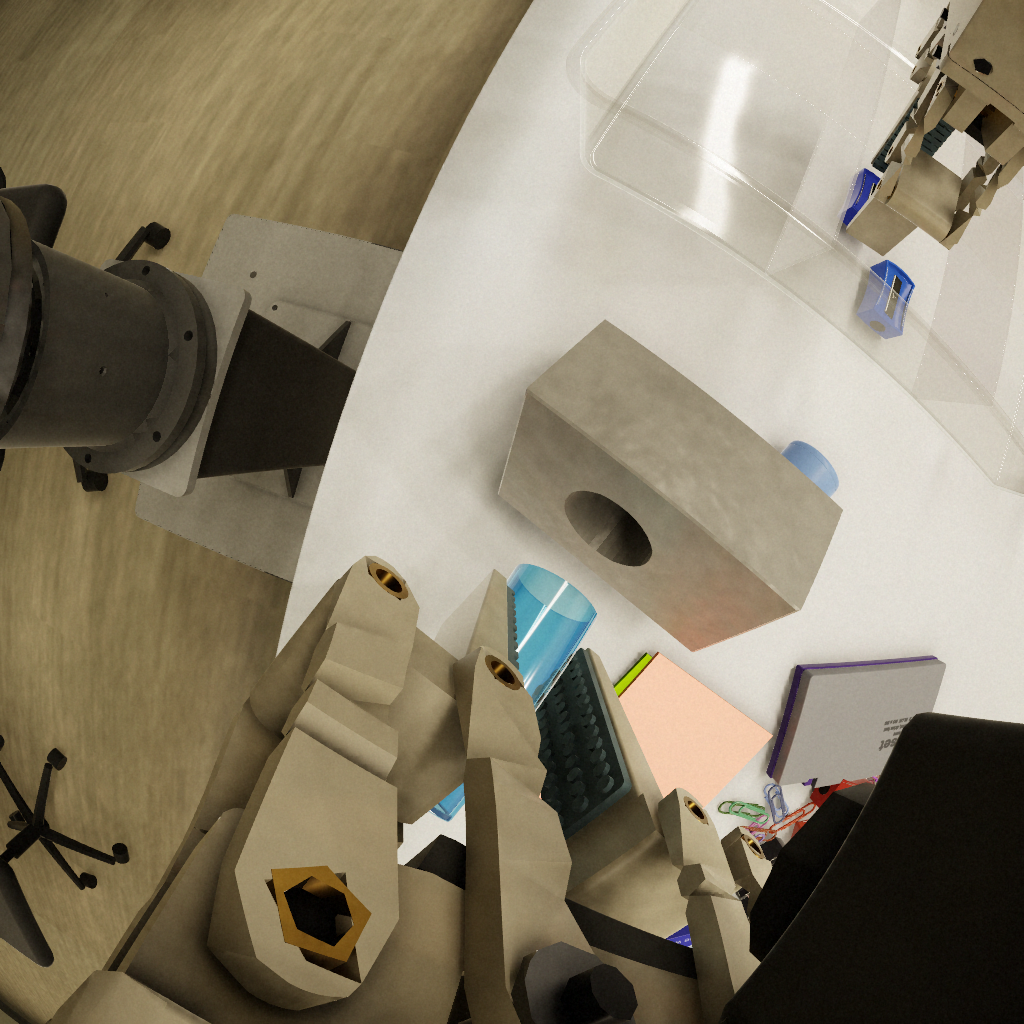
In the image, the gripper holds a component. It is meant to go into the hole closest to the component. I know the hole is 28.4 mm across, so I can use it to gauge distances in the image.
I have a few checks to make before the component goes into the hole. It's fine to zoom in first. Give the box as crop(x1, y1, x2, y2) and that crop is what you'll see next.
crop(440, 410, 720, 690)
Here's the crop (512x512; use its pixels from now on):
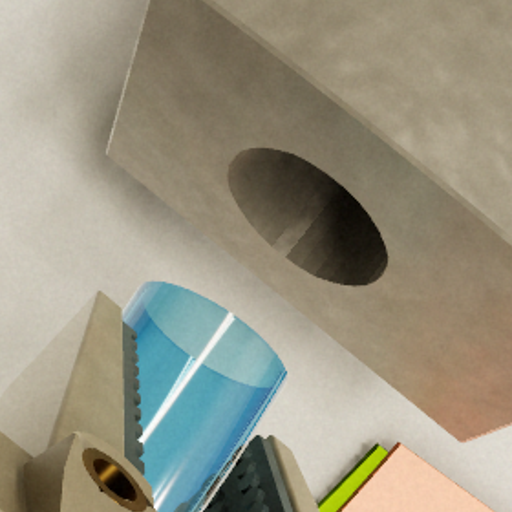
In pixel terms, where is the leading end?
(210, 338)
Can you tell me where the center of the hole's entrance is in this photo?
(305, 219)
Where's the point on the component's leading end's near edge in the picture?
(231, 312)
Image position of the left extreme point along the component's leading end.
(137, 288)
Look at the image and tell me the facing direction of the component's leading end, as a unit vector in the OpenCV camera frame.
[0.56, -0.72, 0.41]
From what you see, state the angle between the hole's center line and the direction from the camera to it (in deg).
61°
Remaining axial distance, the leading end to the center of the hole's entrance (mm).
23 mm
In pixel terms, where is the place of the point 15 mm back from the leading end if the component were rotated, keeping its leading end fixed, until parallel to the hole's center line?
(145, 416)
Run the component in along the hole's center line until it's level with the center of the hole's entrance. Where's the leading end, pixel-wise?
(298, 230)
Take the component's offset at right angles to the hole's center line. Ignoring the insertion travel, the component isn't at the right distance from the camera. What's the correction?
Bring it closer to the camera.
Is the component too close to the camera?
No.
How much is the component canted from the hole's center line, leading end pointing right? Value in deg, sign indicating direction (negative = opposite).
-5
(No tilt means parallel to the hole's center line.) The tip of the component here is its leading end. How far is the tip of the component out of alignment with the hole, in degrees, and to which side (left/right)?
5 degrees, left
